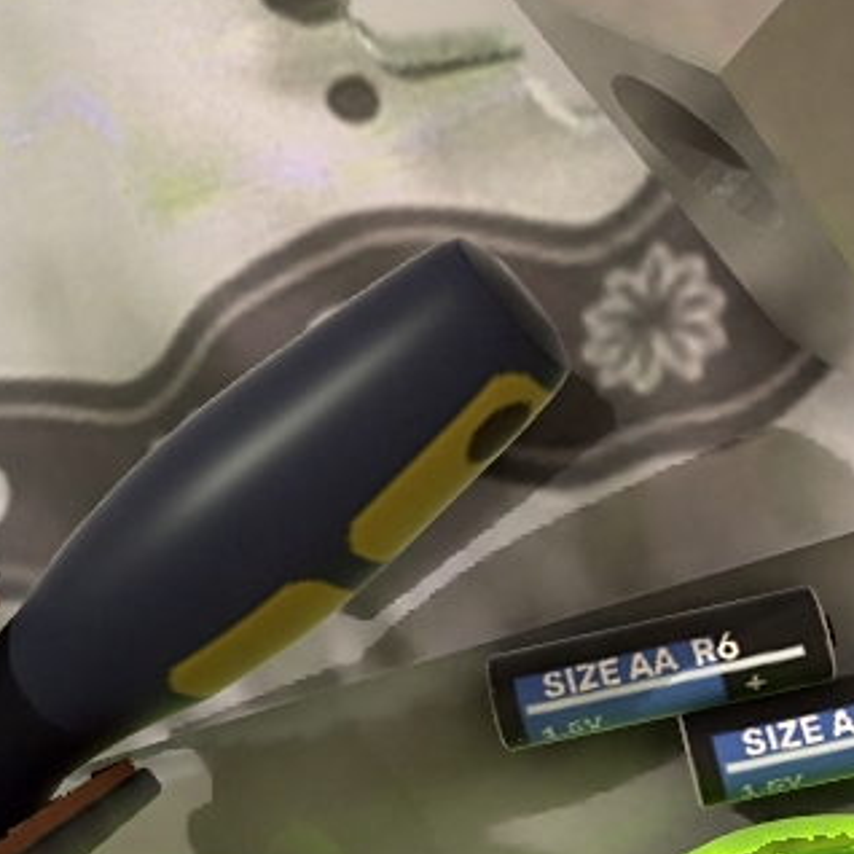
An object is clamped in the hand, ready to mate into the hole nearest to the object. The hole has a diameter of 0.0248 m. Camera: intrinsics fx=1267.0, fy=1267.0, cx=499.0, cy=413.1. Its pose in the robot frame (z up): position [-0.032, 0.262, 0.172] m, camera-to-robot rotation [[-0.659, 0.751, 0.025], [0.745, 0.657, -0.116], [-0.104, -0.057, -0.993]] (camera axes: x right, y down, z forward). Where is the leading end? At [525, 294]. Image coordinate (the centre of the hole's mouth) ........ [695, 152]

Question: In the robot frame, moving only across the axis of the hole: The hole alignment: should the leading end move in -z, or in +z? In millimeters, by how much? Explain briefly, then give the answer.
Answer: Move right ≈ 4.0 mm, along [0.00, 0.99, -0.15]
Move away from the camera ≈ -5.6 mm, along [0.00, -0.15, -0.99]
z: 4.0 × -0.15 + -5.6 × -0.99 = 4.9 mm
=> +z, 4.9 mm
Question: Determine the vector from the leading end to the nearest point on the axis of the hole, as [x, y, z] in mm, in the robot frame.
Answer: [0.0, 4.8, 4.9]
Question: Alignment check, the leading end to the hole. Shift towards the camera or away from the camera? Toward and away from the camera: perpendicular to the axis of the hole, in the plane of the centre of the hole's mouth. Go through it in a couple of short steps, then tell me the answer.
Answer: Leading end at [525, 294], hole at [695, 152]
Gap along the axis ≈ 23.9 mm
Pushed straight in, it lands at [662, 137]
Its miss has a component of 11.2 px away from the camera
Scale that way ≈ 2.01 px/mm
Offset = 11.2 / 2.01 = 5.6 mm
=> Towards
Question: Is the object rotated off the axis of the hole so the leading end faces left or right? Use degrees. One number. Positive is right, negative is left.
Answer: 9
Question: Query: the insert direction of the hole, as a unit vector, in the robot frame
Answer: [-1.00, 0.00, 0.00]
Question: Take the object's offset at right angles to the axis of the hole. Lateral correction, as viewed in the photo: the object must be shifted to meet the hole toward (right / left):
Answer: Right
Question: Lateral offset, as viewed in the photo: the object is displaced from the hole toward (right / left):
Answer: Left
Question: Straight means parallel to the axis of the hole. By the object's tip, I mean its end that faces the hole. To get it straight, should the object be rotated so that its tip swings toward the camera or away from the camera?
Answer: Away from the camera
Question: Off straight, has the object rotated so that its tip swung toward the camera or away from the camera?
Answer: Toward the camera
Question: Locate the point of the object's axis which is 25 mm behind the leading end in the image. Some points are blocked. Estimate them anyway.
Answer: [365, 428]
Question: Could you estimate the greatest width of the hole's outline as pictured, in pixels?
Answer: 225 px
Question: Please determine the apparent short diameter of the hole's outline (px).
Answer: 52 px
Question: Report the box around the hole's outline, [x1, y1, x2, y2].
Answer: [611, 73, 783, 227]
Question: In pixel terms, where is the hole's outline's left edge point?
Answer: [611, 77]
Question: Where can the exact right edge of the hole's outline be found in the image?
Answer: [779, 227]
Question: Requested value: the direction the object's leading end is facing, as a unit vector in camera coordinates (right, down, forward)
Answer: [0.76, -0.62, -0.19]
